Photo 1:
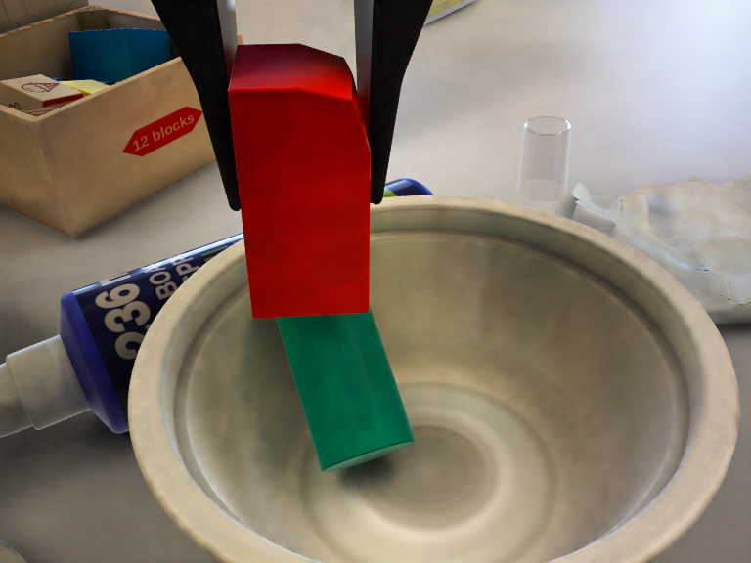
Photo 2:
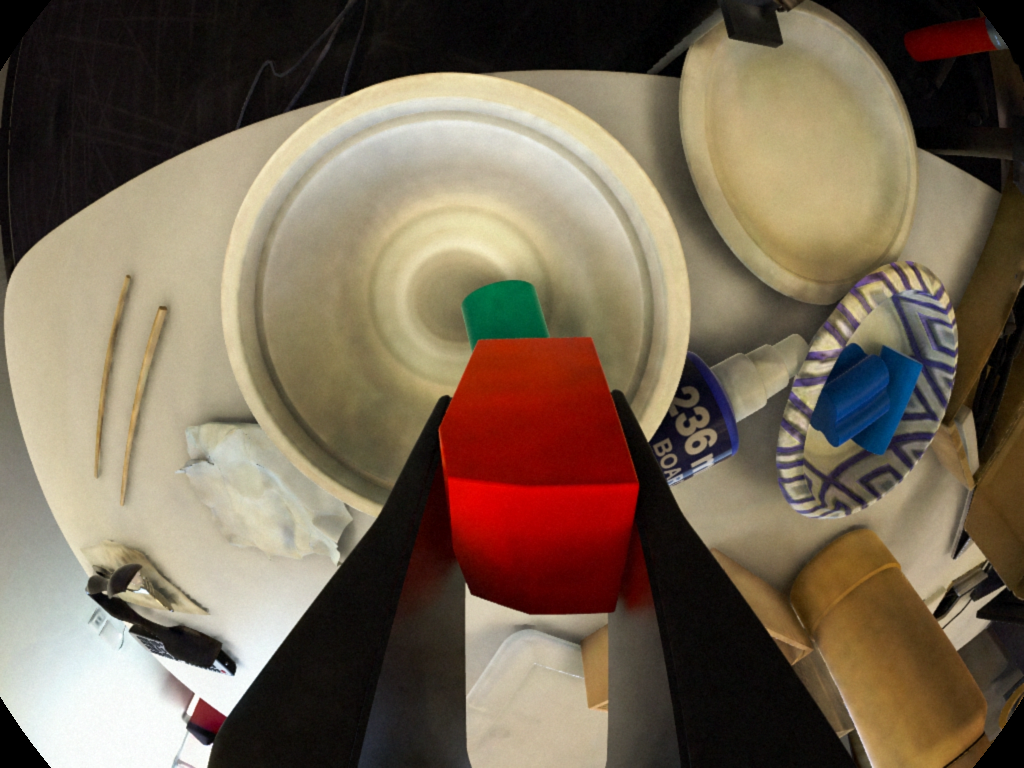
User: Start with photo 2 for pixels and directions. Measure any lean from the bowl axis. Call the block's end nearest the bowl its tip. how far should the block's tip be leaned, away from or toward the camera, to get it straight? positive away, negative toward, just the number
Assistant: +2°

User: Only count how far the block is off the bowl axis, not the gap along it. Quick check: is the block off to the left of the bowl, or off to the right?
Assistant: It's off to the right.

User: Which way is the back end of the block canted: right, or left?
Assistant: It's canted left.

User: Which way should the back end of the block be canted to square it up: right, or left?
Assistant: It should be canted right.

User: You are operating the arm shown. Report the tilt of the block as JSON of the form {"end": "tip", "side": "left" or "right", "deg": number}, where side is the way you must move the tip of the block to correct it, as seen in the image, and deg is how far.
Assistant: {"end": "tip", "side": "left", "deg": 3}

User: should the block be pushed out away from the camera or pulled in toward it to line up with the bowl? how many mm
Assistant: pulled in toward the camera, 2.3 mm

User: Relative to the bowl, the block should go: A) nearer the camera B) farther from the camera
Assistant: A
